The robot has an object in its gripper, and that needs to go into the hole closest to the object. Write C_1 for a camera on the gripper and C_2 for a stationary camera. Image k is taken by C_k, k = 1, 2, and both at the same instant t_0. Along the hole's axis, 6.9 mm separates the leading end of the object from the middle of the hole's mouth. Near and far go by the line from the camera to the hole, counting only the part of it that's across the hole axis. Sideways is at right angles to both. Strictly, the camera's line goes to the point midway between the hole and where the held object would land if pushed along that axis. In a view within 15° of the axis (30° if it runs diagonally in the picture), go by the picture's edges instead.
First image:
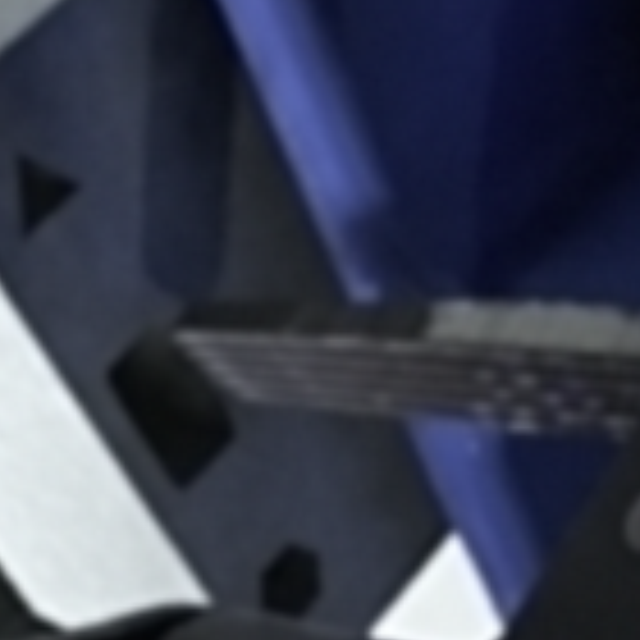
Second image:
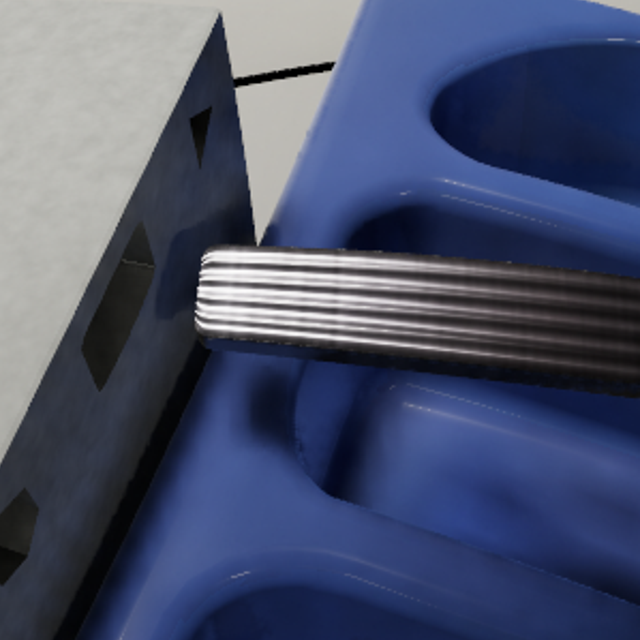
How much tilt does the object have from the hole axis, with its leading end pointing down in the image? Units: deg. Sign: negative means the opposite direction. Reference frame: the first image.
+5
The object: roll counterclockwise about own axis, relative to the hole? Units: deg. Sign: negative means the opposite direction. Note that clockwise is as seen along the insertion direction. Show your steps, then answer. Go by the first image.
Across its leading end, its midline runs from [200, 367] to [224, 332]
Matched to the hole, that would run from [198, 364] to [226, 335]
So it's rolled about 10° counterclockwise
So: +10
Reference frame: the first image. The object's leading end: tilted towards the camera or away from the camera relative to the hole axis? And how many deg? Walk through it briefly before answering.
If it were straight, the object would be seen about 41° from end-on
It's seen about 33° from end-on
Its back end leans 41 - 33 = 8° towards the camera, so its leading end points away from the camera
So: 8° away
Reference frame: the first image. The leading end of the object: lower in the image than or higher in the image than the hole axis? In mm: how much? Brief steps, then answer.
Leading end at [212, 349], hole at [173, 404]
Gap along the axis ≈ 6.9 mm
Pushed straight in, it lands at [170, 339]
Its miss has a component of 61.6 px up in the image
Scale that way ≈ 9.49 px/mm
Offset = 61.6 / 9.49 = 6.5 mm
So: 6.5 mm higher
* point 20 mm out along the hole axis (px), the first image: [302, 439]
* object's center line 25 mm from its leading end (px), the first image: [362, 360]
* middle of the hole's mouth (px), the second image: [121, 306]
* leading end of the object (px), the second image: [201, 296]
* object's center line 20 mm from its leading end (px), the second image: [376, 308]
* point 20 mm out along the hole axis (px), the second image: [296, 346]
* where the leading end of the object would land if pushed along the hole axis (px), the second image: [146, 284]
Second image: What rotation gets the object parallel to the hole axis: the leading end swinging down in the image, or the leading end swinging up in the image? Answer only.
up
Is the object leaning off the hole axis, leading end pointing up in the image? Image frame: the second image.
no
